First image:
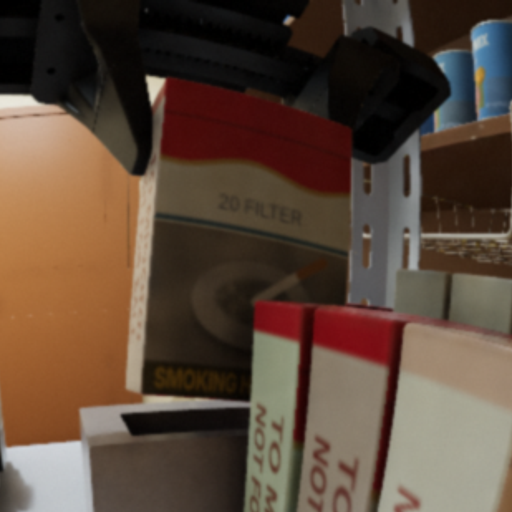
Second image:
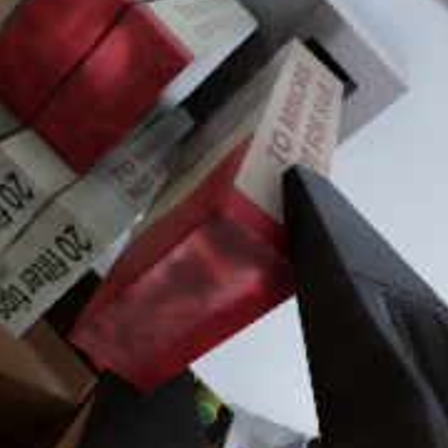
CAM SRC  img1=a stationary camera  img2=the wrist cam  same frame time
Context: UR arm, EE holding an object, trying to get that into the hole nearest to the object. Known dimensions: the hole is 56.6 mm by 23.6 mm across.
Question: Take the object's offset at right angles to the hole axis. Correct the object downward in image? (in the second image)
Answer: Yes

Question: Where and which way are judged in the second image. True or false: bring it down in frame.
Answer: True

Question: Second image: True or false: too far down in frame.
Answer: False

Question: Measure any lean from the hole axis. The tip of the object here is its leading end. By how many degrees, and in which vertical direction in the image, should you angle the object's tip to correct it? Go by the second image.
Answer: 10° down

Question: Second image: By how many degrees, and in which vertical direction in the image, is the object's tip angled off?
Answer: 10° up

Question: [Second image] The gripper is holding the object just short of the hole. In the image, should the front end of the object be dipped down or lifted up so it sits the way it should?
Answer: down

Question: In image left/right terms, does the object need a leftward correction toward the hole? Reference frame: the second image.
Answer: No

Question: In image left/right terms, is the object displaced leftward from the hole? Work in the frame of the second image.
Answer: Yes
